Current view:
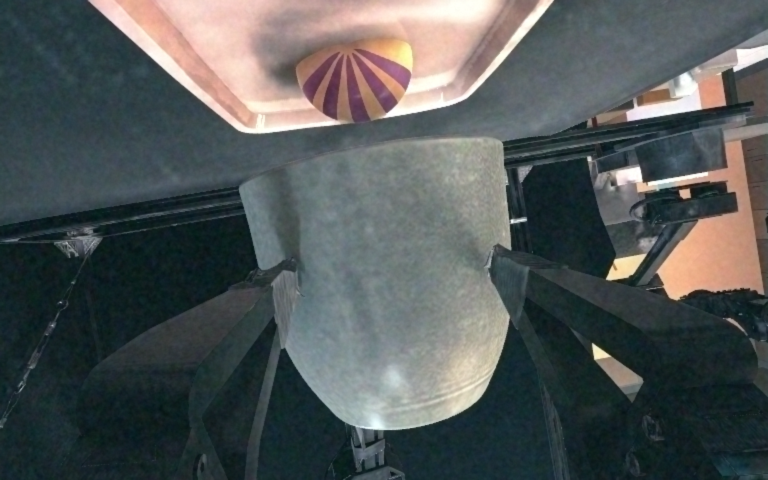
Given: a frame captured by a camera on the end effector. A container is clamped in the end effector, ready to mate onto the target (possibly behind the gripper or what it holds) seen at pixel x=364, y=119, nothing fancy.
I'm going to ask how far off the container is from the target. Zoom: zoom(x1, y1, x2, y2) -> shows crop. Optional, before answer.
zoom(150, 0, 500, 350)
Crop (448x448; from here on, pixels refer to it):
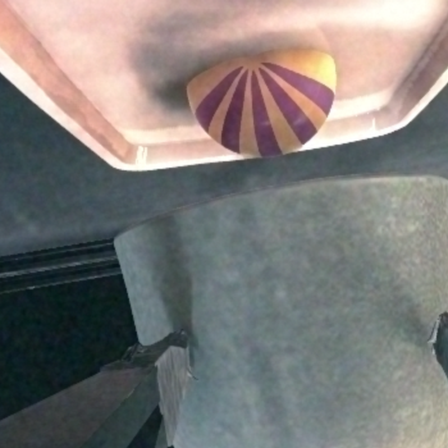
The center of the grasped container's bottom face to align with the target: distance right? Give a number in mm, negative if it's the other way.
0.0
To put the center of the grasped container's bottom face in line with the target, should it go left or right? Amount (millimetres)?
0.0 mm
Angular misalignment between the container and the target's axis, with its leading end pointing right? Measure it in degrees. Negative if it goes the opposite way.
0
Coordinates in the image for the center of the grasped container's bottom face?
(285, 215)
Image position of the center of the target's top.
(274, 153)
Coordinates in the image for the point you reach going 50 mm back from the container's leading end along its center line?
(306, 345)
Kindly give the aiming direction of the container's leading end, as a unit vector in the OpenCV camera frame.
[-0.16, -0.99, -0.02]
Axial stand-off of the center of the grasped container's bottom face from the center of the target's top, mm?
24.5 mm
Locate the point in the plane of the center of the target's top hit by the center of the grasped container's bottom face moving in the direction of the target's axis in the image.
(274, 151)
